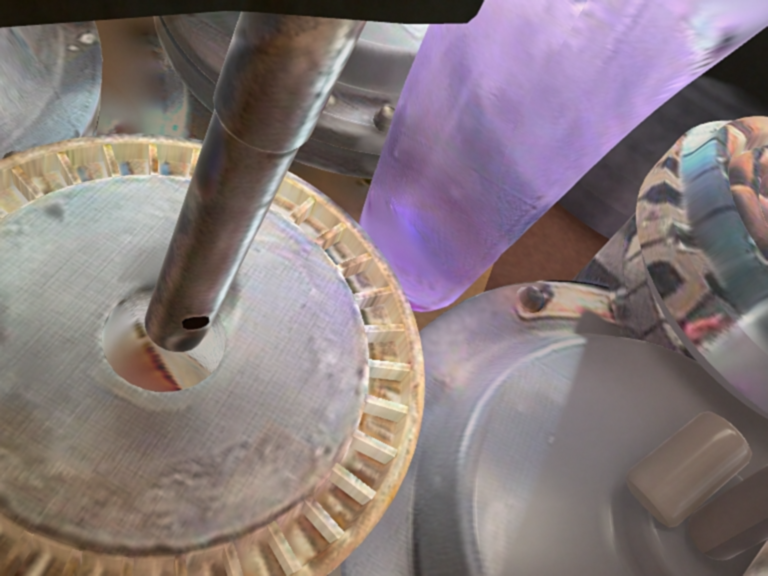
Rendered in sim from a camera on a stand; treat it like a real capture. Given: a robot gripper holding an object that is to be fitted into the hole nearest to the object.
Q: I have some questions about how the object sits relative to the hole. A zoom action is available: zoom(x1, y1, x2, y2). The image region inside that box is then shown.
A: zoom(30, 150, 310, 430)
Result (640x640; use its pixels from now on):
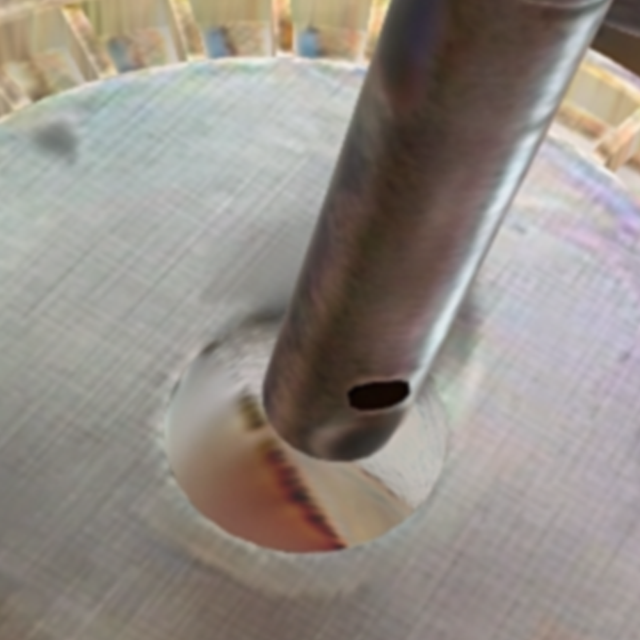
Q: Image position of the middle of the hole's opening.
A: (310, 427)
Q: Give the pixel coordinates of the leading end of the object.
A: (334, 399)
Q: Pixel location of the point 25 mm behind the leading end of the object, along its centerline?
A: (390, 264)
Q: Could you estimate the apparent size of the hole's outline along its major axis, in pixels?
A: 284
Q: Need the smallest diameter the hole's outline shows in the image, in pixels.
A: 240
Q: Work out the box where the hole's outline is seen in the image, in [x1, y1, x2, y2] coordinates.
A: [164, 313, 448, 553]
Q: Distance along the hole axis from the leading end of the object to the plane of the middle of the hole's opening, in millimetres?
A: 5.6 mm
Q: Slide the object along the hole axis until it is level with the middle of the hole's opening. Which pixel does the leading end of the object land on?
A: (331, 427)
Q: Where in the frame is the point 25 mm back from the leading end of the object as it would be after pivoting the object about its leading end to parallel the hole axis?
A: (354, 257)
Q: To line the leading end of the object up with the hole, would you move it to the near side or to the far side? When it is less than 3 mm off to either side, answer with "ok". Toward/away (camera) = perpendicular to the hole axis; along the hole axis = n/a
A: ok
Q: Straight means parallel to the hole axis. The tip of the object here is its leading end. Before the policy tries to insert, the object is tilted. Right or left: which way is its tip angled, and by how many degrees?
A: Left, 7 degrees
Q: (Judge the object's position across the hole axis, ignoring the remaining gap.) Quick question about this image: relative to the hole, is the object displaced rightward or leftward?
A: It's displaced rightward.
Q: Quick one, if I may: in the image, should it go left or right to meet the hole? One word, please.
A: left
